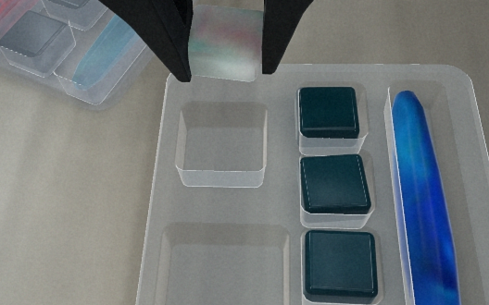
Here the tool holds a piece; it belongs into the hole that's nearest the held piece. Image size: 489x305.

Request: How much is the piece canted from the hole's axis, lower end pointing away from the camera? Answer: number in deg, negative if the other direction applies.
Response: -1

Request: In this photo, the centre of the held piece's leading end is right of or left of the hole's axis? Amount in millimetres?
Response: 2.8 mm right

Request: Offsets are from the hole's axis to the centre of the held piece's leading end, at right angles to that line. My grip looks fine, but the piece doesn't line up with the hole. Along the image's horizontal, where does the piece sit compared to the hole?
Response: To the right of it.
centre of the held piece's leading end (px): (225, 56)
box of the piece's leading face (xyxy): [181, 29, 268, 86]
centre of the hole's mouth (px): (221, 134)
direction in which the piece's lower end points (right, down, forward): [0.06, 0.48, 0.88]
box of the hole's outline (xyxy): [172, 101, 267, 171]
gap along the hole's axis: 30.1 mm
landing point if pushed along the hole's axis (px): (229, 124)

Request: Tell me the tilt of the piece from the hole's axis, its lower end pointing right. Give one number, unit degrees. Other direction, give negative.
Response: 0

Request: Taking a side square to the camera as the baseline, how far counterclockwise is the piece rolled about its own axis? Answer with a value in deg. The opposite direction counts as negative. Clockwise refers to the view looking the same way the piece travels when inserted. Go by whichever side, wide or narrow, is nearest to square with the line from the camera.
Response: -15
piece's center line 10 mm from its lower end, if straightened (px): (223, 28)

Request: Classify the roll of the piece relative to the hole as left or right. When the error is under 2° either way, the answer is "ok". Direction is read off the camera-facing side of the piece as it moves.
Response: left

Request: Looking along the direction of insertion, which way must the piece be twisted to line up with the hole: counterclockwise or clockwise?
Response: counterclockwise

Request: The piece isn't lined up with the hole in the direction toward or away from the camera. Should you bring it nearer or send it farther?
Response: Nearer

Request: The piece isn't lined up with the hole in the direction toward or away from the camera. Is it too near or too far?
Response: Too far
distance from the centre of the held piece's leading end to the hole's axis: 5.0 mm
